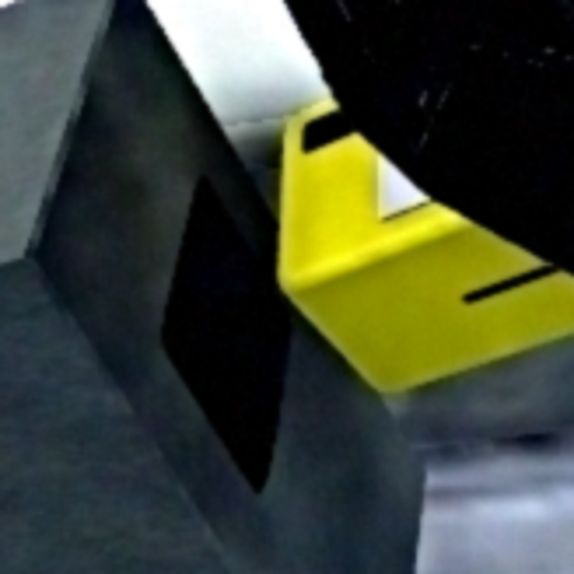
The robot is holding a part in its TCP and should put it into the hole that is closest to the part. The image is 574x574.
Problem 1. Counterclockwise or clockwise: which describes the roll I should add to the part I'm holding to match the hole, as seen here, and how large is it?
Clockwise, 8.9°.

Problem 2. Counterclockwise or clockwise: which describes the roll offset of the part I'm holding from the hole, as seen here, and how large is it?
Counterclockwise, 8.9°.

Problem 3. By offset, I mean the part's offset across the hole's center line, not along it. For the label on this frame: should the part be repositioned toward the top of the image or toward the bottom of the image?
Bottom

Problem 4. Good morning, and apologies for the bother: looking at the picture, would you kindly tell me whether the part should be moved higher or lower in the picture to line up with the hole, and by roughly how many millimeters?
Lower, by 4.9 mm

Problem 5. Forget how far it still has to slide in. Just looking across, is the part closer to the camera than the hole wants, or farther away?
farther away

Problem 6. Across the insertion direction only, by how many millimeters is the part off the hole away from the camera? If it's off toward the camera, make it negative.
+9.8 mm

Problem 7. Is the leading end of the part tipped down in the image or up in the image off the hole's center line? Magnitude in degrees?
5.6 deg down

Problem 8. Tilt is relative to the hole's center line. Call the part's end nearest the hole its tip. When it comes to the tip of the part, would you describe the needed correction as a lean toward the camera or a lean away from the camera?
Toward
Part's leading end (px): [327, 258]
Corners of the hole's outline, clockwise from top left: [200, 166], [296, 326], [263, 506], [157, 339]
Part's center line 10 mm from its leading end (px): [417, 223]
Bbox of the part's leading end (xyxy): [270, 117, 379, 404]
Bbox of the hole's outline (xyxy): [157, 166, 296, 506]
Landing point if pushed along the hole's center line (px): [252, 279]
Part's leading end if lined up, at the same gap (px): [308, 312]
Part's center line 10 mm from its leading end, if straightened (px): [422, 232]
